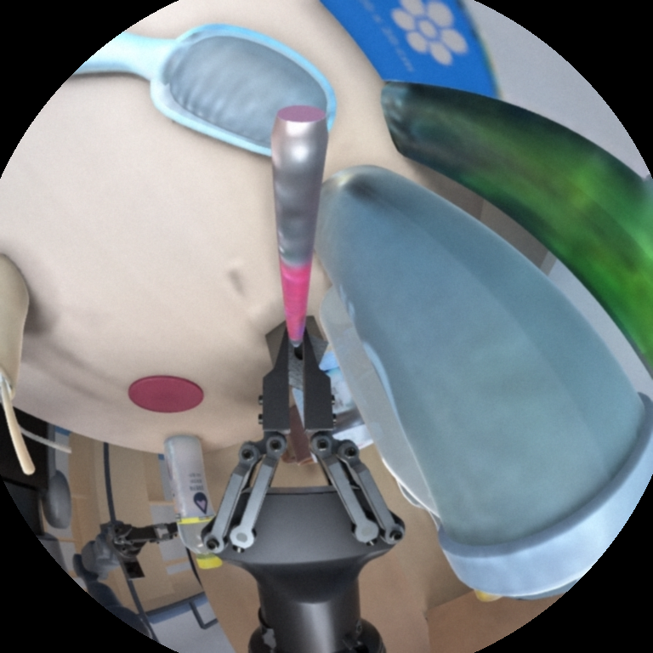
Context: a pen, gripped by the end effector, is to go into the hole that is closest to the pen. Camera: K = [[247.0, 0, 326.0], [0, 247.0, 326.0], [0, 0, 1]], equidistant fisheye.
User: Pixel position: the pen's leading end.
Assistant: (296, 344)
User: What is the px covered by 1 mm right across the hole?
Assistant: 1.4
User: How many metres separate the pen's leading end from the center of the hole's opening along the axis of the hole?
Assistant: Can't tell exactly when looking along the axis: about 0.0000 to 0.0050 m. A look from the side would settle it.
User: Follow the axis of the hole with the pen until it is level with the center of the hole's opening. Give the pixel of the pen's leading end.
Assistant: (296, 344)
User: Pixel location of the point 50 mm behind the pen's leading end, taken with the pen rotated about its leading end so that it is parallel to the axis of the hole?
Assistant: (294, 337)
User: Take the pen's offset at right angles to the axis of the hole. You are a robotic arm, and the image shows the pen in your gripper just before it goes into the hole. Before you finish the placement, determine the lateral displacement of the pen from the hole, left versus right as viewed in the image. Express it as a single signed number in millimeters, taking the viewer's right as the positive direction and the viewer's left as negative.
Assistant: -4.9 mm
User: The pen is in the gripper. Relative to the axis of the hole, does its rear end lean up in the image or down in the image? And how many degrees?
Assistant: Up, 9°
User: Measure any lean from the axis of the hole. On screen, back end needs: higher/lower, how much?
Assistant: Lower, 9°
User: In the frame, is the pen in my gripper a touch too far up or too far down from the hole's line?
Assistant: up
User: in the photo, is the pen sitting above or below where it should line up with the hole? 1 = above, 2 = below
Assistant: 1
